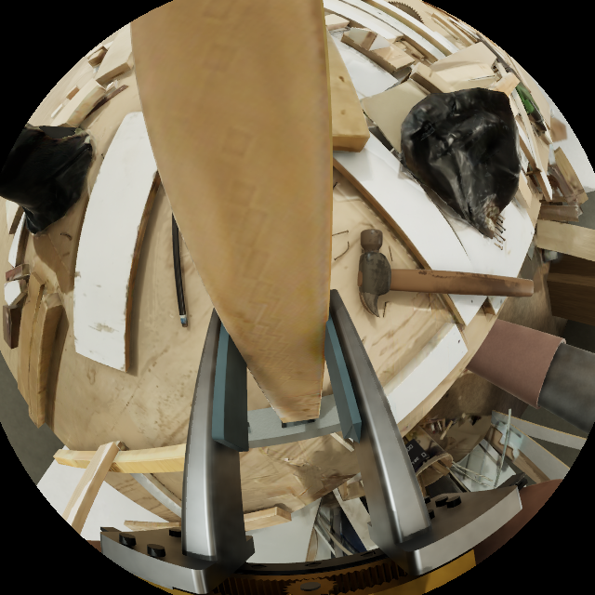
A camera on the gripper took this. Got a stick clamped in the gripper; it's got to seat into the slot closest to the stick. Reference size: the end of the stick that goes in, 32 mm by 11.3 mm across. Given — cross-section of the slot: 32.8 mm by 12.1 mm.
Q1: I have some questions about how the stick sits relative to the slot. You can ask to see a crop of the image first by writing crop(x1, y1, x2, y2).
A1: crop(250, 340, 370, 460)
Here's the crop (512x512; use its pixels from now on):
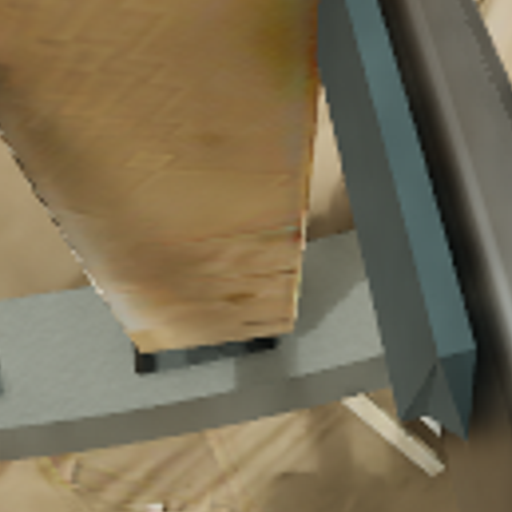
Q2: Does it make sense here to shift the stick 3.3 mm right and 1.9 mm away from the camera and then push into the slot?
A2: Not yet. That move goes the wrong way. Tilt the stick's rear end 4.5 degrees away from the camera, pivoting on its leading end. Roll it 4.2 degrees counterclockwise, as seen from its rear end. Move the stick 3.3 mm left and 1.9 mm away from the camera. Then push it straight in.
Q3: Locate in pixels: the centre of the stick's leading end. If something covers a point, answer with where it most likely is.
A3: (213,318)
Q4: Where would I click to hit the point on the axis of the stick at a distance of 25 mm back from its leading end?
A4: (205,291)
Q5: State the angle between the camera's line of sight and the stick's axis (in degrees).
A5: 12.1
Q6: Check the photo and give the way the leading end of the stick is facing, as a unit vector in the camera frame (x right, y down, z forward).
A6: [0.06, 0.67, 0.74]
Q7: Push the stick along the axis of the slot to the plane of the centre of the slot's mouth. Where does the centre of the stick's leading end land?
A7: (219,341)
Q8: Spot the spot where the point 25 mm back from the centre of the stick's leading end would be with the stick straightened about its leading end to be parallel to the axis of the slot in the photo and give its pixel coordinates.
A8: (203,281)
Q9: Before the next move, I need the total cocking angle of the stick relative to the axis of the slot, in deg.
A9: 4.5
